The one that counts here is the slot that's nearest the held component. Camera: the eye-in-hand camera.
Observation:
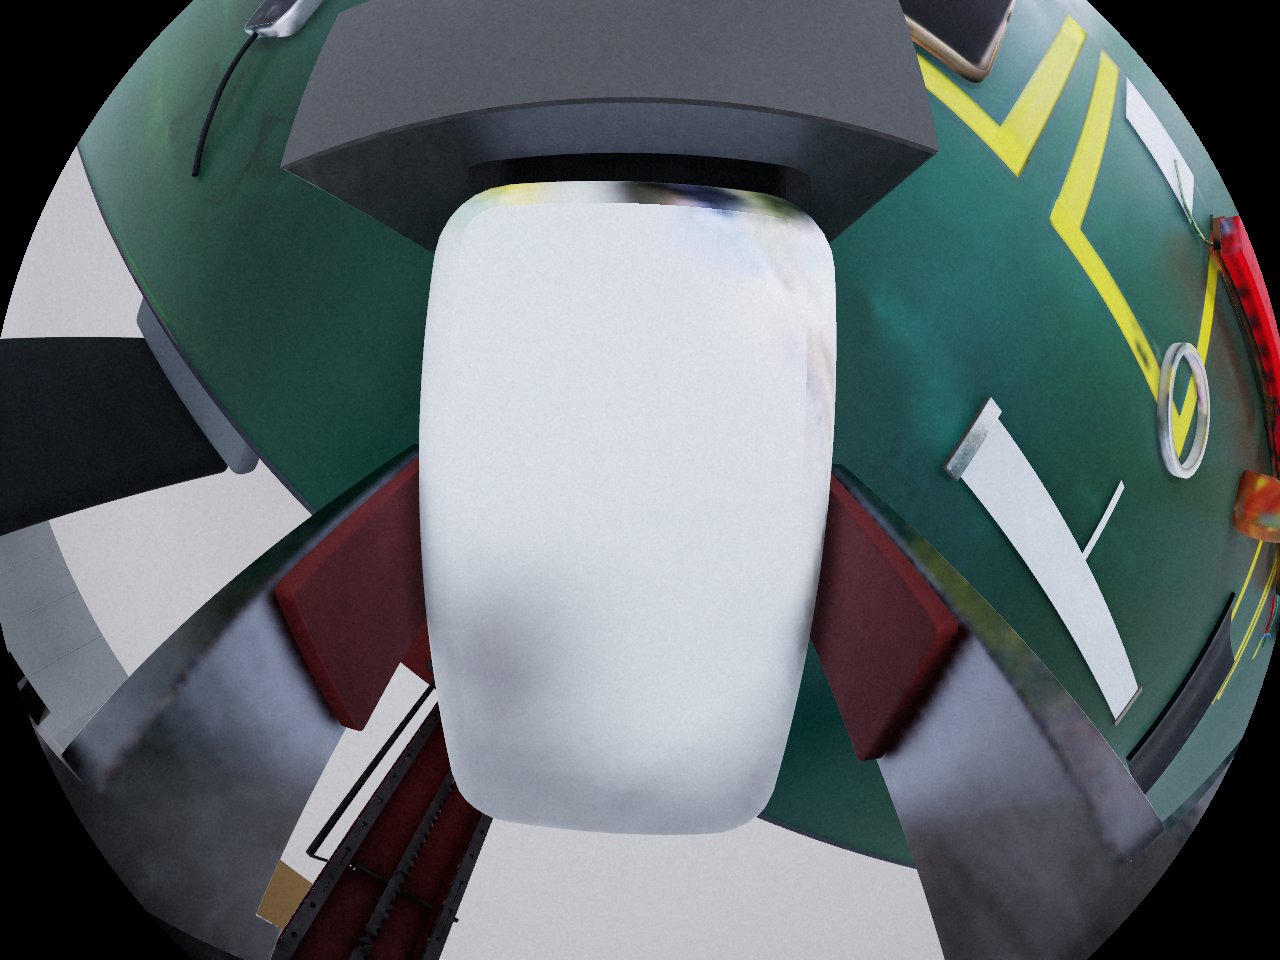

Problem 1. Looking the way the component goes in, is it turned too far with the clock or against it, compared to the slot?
With it
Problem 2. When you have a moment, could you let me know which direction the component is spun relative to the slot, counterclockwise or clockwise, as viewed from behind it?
Clockwise
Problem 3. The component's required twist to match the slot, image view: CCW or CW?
CCW
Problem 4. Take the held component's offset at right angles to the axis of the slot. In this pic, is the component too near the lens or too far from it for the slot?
Too near
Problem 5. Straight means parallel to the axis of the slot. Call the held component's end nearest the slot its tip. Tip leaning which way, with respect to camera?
Away from the camera.
